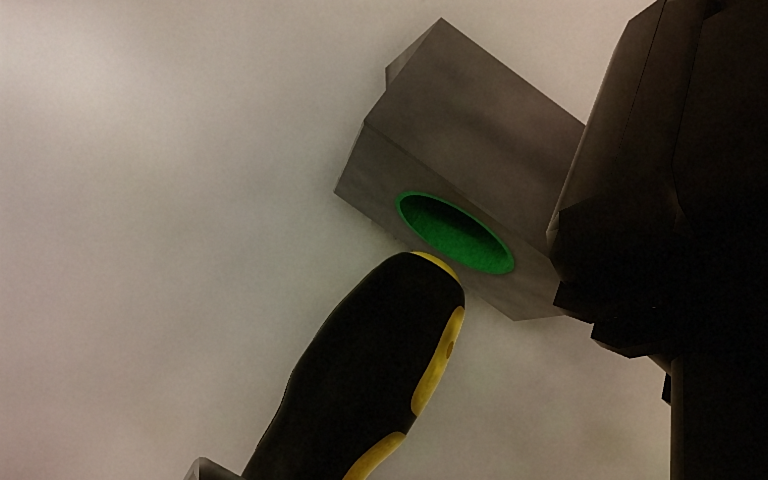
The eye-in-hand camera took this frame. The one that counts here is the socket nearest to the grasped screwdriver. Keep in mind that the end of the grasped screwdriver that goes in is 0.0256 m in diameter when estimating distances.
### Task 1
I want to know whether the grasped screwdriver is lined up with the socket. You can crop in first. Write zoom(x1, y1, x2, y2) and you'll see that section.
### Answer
zoom(290, 70, 700, 480)
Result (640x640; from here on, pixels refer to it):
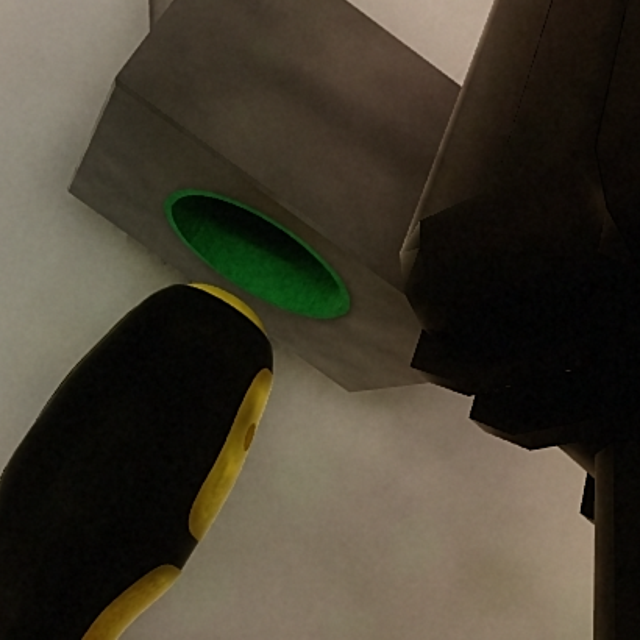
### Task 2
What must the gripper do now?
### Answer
Move the grasped screwdriver 1 mm to the left and 3 mm further from the camera. Then push it straight in.
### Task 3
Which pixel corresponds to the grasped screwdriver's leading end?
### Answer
(233, 300)
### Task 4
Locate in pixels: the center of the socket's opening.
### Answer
(253, 256)
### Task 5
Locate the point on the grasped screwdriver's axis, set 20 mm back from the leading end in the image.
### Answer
(153, 423)
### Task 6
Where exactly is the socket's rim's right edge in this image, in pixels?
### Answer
(337, 309)
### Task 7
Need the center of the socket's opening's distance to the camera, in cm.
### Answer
12.3 cm
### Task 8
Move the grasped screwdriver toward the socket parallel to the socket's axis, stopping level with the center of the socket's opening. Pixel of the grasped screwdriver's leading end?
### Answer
(262, 254)
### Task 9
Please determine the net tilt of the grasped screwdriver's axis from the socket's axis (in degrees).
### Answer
1
